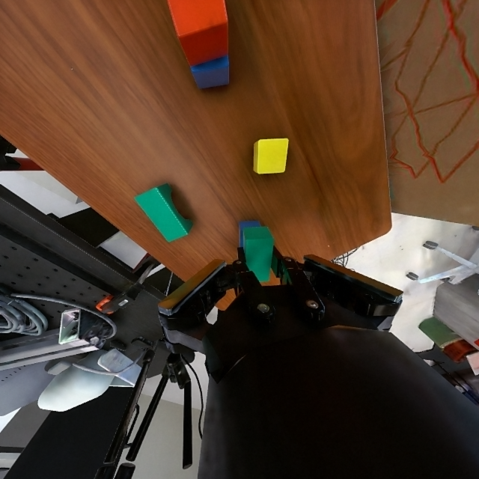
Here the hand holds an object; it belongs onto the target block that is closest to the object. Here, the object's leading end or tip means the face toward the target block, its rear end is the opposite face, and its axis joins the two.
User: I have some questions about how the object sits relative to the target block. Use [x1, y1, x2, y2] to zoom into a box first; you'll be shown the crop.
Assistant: [220, 190, 320, 290]
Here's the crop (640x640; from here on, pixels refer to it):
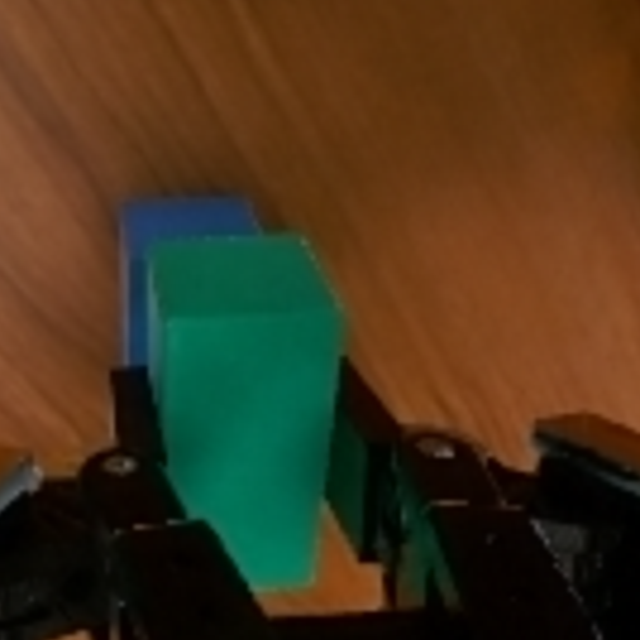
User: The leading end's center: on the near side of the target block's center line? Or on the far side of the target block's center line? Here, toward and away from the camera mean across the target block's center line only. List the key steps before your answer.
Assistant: Leading end at (219, 372), target block at (197, 383)
Gap along the axis ≈ 9.7 mm
Pushed straight on, it lands at (212, 346)
Its miss has a component of 32.2 px to the near side
Scale that way ≈ 4.01 px/mm
Offset = 32.2 / 4.01 = 8.0 mm
Answer: near side
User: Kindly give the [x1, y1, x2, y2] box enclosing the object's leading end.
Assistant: [145, 230, 304, 492]
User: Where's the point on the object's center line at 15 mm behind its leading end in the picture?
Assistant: (231, 418)
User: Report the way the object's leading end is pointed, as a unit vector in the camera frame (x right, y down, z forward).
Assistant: [-0.05, -0.51, 0.86]
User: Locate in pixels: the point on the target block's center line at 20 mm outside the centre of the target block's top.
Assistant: (211, 442)
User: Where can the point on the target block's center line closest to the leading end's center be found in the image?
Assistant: (203, 410)
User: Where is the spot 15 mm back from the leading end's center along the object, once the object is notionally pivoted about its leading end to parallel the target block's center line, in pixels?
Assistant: (232, 418)
